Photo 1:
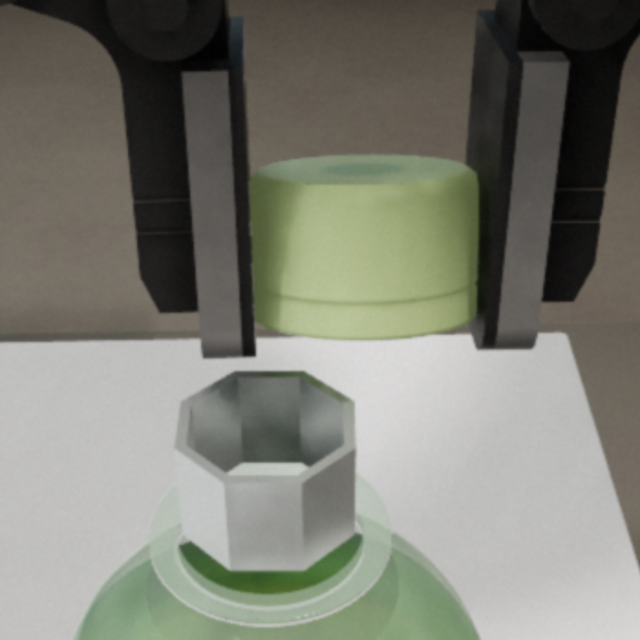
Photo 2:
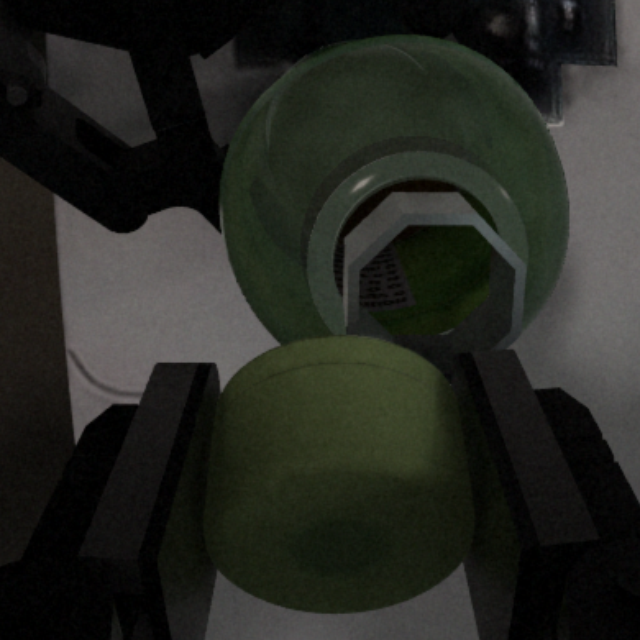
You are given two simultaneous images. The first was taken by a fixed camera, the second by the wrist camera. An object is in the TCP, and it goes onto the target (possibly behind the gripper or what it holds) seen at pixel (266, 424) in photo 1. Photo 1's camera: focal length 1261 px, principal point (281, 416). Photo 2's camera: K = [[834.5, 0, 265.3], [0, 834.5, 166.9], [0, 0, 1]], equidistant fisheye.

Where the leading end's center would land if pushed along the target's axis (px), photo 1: (362, 360)
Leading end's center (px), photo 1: (363, 309)
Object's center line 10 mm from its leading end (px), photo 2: (338, 492)
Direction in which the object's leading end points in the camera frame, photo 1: [0.02, 0.94, 0.33]
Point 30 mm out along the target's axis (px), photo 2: (481, 402)
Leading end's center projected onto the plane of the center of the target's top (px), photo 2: (335, 400)
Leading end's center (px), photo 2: (336, 428)
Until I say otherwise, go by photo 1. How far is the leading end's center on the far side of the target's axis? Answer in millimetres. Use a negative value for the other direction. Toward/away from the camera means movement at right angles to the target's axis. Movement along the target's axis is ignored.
13
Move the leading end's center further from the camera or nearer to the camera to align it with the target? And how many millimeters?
13 mm nearer
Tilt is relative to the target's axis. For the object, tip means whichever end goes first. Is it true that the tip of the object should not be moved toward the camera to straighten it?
Yes
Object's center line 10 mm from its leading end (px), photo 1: (363, 232)
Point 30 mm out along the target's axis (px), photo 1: (258, 212)
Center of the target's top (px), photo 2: (437, 301)
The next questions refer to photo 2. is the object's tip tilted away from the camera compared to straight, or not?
no
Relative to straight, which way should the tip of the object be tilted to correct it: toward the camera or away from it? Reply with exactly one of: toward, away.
away
